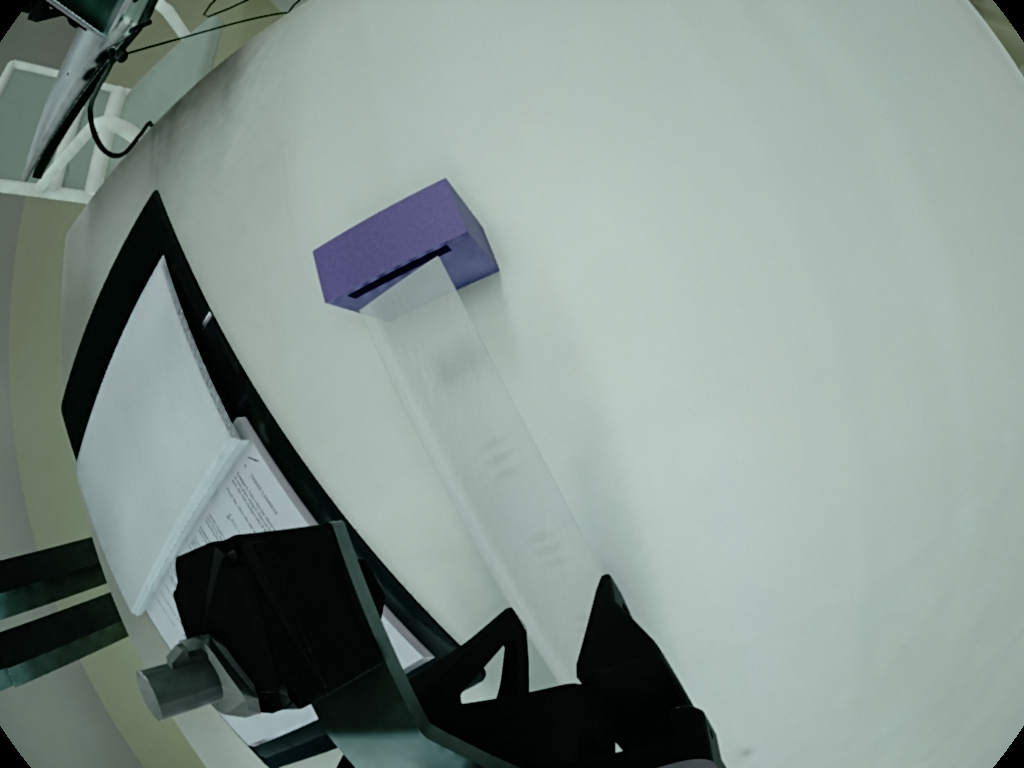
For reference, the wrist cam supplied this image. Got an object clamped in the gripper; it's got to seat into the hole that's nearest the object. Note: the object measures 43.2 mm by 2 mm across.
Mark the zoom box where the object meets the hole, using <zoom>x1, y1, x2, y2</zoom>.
<zoom>270, 200, 720, 650</zoom>
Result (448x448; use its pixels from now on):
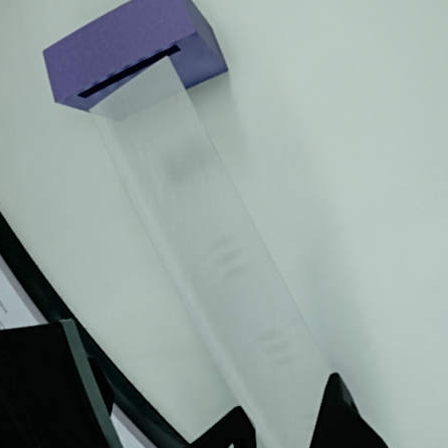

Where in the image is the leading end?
[126, 84]

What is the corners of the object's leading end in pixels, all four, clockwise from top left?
[88, 110], [166, 55], [168, 57], [91, 110]

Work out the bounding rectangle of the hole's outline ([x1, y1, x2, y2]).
[76, 44, 181, 98]

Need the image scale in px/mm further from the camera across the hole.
0.9

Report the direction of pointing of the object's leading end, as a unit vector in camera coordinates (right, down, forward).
[-0.46, -0.89, 0.07]

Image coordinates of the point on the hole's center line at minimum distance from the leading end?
[129, 77]

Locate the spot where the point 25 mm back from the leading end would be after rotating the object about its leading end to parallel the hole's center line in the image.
[144, 137]

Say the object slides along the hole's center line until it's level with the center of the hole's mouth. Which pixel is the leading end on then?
[125, 78]

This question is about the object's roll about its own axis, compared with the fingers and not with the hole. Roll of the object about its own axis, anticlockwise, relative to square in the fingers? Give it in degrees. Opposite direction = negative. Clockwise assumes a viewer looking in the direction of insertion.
0

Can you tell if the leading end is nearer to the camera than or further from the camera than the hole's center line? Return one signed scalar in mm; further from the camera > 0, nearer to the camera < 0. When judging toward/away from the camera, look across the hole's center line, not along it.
+6

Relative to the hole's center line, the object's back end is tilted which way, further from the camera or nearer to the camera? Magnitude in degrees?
1° nearer

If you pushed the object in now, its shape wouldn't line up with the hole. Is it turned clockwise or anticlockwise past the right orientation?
It's turned anticlockwise past it.

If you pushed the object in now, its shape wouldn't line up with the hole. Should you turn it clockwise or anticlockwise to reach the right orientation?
Turn it clockwise.

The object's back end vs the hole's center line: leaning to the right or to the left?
Right

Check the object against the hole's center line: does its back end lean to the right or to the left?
Right
